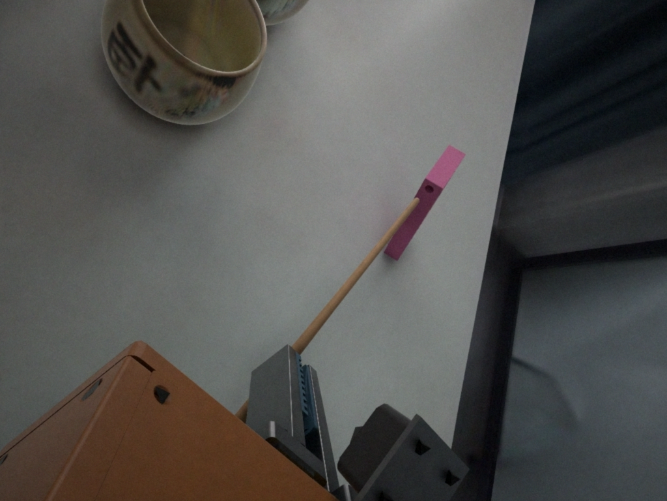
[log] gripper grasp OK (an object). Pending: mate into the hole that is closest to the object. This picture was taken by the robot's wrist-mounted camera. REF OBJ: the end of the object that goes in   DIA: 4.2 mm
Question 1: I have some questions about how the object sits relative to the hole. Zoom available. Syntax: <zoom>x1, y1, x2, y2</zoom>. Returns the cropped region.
<zoom>380, 150, 480, 250</zoom>
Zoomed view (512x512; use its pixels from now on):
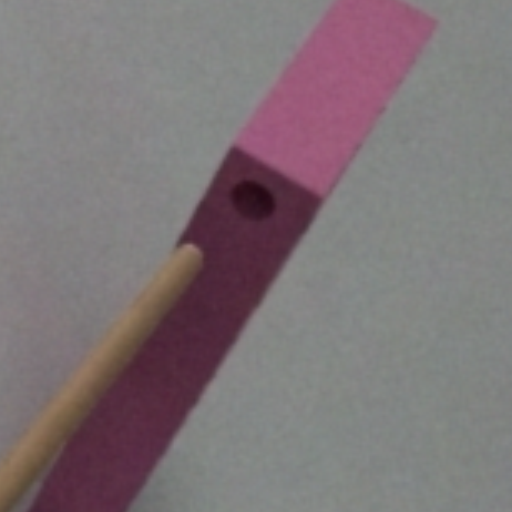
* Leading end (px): [194, 251]
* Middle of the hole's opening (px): [252, 200]
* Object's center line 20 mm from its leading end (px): [105, 362]
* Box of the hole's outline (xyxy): [230, 181, 274, 220]
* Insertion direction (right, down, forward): [0.52, -0.65, 0.55]
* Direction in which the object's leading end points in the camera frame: [0.61, -0.70, 0.37]
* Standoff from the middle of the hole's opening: 17 mm
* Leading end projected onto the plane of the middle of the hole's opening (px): [248, 174]

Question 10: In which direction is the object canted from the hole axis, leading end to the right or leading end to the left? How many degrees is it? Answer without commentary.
Right, 3°

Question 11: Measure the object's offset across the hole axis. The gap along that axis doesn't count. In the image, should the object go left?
No

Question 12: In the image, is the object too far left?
Yes

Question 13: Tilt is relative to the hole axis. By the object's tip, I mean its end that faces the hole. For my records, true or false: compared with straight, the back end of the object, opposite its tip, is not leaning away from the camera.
False

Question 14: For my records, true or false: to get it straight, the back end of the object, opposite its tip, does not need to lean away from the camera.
True

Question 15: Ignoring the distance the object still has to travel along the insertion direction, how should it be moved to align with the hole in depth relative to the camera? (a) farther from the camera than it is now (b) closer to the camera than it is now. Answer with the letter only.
a
